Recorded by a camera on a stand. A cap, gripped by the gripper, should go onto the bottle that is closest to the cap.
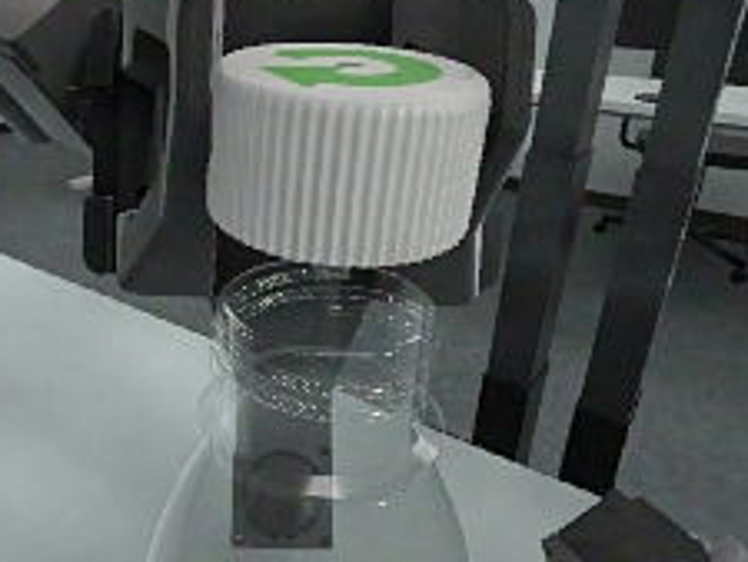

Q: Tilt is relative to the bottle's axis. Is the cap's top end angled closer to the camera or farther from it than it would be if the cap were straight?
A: It's angled closer to the camera.
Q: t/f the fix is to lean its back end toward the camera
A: false
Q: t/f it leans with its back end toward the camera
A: true
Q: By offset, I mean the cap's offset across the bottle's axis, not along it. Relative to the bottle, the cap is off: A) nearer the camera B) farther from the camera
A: B
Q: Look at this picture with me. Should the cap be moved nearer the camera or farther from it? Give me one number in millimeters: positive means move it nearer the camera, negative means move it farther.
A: +3.2 mm
